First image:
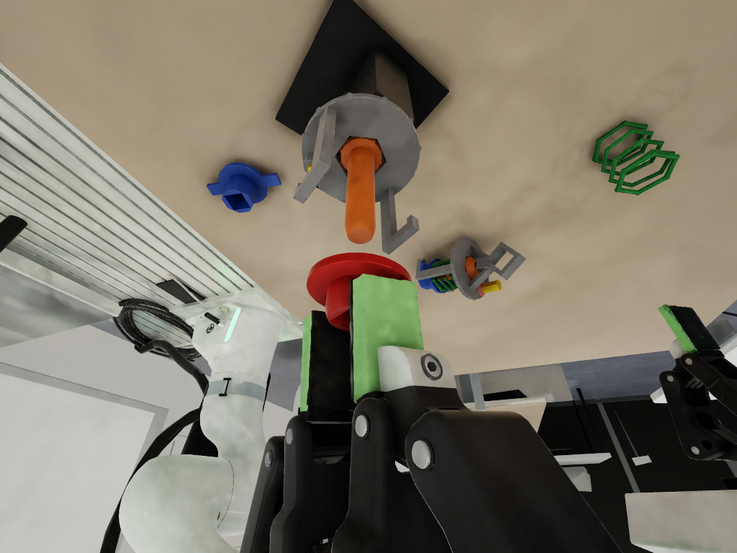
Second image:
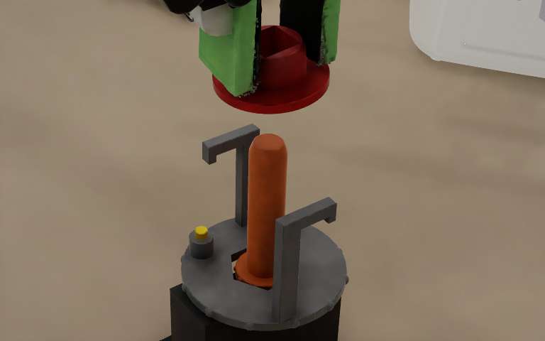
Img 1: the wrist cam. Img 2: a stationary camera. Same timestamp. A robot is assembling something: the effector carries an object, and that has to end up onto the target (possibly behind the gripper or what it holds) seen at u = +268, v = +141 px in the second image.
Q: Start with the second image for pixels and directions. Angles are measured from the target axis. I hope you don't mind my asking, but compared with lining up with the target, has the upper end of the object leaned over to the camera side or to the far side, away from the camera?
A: Camera side
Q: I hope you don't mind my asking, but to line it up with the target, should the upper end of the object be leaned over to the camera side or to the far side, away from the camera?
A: Far side
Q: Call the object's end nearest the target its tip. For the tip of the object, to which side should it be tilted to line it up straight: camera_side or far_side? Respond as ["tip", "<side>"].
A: ["tip", "camera_side"]
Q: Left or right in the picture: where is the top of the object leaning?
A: Left
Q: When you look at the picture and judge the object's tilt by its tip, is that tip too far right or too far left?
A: The tip is too far right.
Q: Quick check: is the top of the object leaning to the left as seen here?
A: Yes.
